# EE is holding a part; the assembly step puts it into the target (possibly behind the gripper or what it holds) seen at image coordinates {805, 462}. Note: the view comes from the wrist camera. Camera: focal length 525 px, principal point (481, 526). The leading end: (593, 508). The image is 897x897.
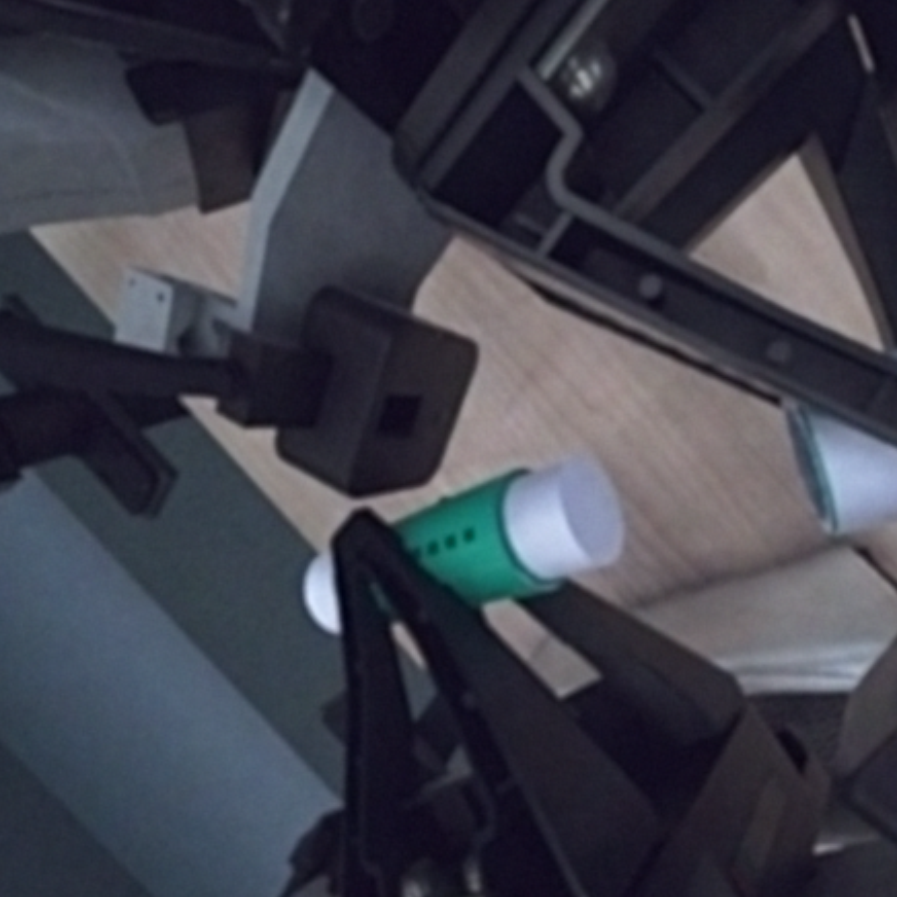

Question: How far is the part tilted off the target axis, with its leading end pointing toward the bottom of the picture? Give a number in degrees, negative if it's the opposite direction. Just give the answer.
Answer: -1
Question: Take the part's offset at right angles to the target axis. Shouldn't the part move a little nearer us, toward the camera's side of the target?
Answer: No
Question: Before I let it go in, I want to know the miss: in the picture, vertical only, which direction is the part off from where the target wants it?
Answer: Up
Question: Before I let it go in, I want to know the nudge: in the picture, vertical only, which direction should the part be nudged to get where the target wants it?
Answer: Down
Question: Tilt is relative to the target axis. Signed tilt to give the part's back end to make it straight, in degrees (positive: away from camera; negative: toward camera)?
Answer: -15°
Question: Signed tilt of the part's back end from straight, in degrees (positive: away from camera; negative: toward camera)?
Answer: +15°
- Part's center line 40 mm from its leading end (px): (441, 558)
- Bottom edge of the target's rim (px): (826, 525)
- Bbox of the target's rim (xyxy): [784, 400, 828, 525]
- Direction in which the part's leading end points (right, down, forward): [0.72, -0.26, -0.65]
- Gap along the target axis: 33.2 mm
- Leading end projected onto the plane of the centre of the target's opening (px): (808, 444)
